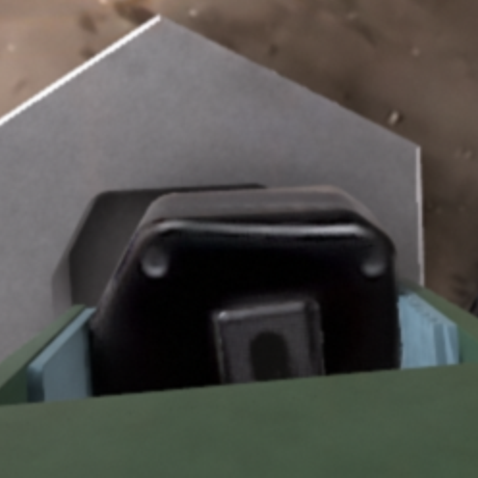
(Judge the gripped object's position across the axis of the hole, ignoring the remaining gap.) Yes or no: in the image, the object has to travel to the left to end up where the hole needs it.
Yes

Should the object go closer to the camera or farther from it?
Farther

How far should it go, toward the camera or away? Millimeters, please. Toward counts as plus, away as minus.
-5.3 mm

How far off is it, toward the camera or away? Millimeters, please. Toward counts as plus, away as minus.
+5.3 mm
